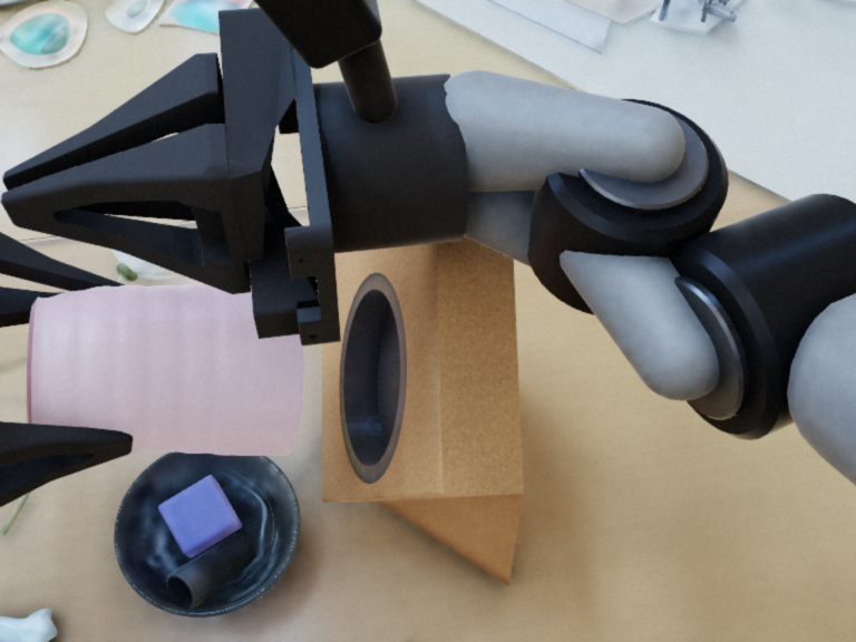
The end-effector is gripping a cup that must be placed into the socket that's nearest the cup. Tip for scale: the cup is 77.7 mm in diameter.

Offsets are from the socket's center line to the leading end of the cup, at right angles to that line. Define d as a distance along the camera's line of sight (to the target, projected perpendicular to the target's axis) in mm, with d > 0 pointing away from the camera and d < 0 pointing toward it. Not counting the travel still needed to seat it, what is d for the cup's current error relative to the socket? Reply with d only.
8.8
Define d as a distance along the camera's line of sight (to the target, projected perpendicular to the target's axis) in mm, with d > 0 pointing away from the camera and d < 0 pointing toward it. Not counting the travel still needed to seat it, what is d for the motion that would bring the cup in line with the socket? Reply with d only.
-8.8
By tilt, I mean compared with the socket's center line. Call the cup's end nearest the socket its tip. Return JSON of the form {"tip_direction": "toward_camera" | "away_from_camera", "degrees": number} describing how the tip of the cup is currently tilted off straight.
{"tip_direction": "toward_camera", "degrees": 2.9}
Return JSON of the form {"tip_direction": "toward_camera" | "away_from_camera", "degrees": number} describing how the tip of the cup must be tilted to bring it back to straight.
{"tip_direction": "away_from_camera", "degrees": 2.9}
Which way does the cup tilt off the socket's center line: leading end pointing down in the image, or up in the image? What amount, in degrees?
up, 2.1 degrees
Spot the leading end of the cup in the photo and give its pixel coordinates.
(286, 366)
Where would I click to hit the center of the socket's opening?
(369, 377)
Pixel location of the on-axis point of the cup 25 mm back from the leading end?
(229, 366)
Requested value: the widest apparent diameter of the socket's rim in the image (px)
177 px
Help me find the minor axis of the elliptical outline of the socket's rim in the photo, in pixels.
56 px
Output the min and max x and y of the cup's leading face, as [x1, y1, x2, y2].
[271, 277, 304, 454]
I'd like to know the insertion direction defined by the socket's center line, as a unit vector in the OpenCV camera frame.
[0.93, 0.05, 0.37]
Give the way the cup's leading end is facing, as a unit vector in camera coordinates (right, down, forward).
[0.94, 0.02, 0.33]
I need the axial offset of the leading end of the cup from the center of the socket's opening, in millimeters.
35.5 mm
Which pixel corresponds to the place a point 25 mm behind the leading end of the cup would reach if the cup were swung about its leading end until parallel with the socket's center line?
(229, 364)
